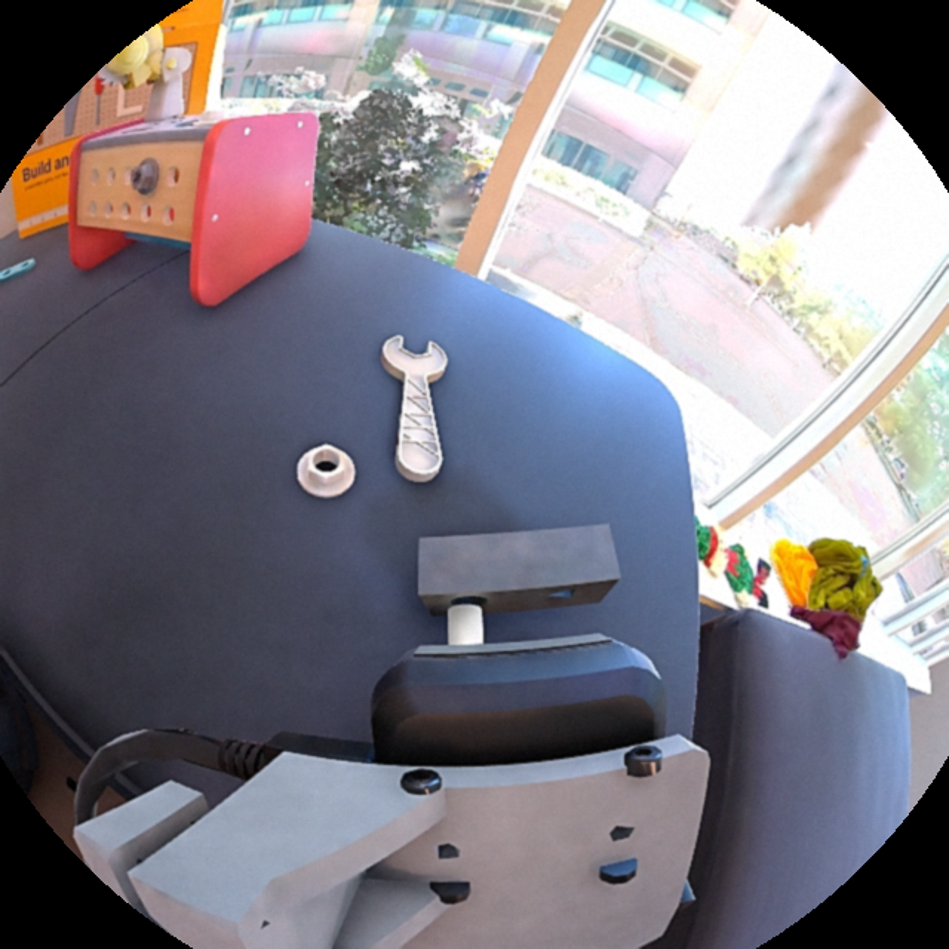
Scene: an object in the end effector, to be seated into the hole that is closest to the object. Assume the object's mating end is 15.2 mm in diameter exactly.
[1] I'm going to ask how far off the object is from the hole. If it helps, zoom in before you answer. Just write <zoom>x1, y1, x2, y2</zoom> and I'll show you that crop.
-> <zoom>390, 550, 540, 700</zoom>
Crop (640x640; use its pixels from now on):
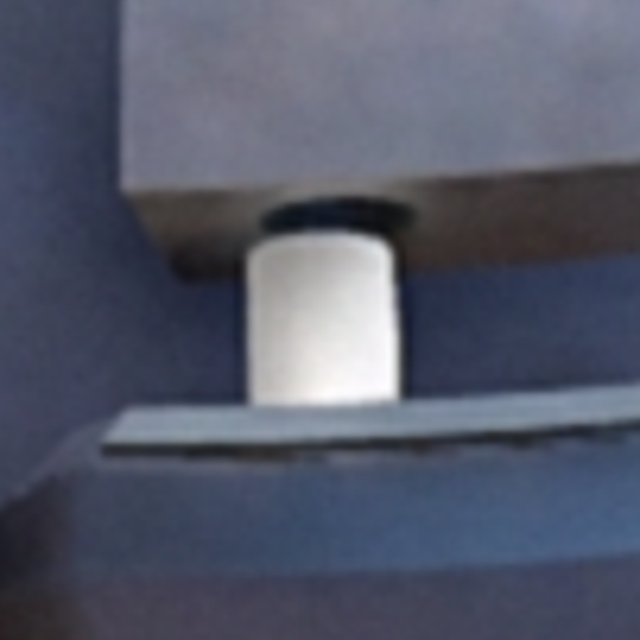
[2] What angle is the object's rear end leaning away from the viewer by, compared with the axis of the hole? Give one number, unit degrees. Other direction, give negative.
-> 0
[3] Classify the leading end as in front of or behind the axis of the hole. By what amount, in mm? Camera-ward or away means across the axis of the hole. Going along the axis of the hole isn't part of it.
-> Unclear from this view: somewhere between 2.0 mm in front and 8.0 mm behind. A closer look or another angle would help.
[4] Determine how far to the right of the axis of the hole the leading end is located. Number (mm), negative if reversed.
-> -2.2
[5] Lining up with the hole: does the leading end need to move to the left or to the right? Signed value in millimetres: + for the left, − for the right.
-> -2.2
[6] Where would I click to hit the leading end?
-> [319, 249]
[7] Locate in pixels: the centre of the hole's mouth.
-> [339, 220]
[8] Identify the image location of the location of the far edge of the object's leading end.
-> [320, 267]
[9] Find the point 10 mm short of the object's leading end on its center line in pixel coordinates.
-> [322, 340]
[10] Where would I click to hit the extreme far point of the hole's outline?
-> [340, 241]
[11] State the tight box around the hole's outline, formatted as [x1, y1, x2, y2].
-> [259, 197, 419, 241]
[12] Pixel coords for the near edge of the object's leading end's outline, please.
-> [318, 230]
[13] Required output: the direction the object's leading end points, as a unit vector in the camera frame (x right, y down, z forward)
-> [-0.04, -0.82, 0.58]
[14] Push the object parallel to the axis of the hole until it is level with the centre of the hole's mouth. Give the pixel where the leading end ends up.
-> [318, 234]
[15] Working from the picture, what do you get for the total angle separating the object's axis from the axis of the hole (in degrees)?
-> 0°
